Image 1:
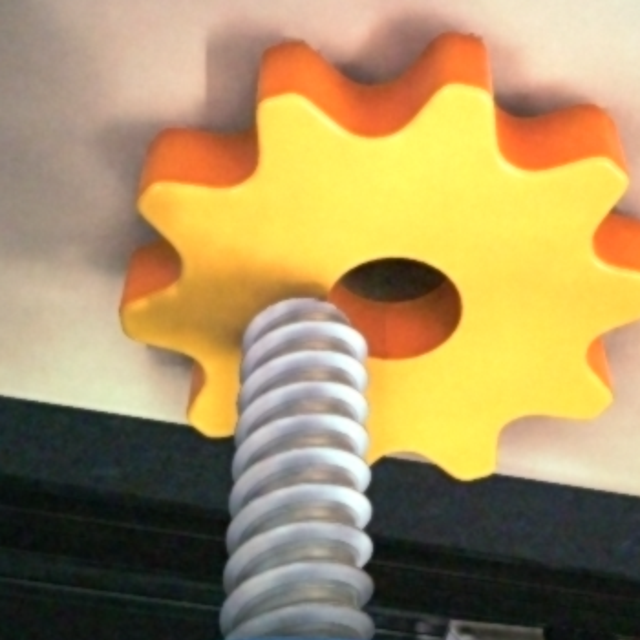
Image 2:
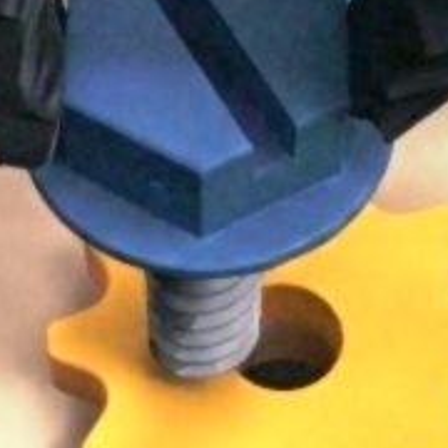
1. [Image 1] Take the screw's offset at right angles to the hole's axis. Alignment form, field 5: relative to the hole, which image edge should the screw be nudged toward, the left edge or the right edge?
Right edge

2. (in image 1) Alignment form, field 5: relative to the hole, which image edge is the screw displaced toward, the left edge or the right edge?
Left edge

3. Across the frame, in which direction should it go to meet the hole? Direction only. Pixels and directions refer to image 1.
right

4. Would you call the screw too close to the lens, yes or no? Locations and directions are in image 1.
No

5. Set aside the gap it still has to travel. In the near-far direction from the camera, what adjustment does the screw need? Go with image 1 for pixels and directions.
Move it nearer the camera.

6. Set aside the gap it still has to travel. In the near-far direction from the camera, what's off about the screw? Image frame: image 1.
It's too far from the camera.
